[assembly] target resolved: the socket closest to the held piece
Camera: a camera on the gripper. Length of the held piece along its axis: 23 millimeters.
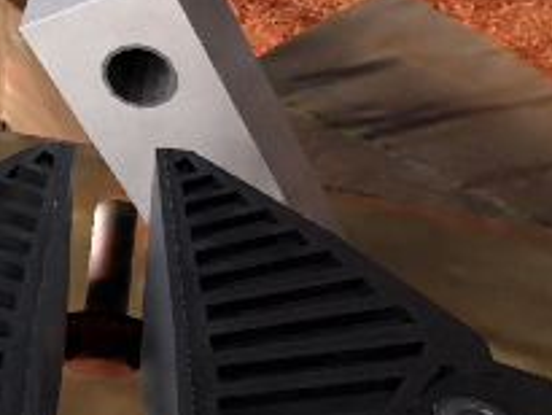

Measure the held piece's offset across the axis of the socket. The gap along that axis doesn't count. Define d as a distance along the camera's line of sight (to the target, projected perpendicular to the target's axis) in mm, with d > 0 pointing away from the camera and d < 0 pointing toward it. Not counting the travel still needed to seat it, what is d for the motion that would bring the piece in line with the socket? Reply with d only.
-8
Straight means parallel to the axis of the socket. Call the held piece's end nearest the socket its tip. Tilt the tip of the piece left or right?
Right
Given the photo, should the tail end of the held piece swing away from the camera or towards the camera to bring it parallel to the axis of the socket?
towards
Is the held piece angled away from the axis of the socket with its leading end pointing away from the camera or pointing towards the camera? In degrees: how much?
towards, 19°
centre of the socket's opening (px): (139, 77)
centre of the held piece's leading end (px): (117, 206)
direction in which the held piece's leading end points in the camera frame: [0.11, -0.89, 0.43]
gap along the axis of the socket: 18 mm
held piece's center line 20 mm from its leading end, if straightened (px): (94, 322)
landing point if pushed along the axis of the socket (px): (134, 121)
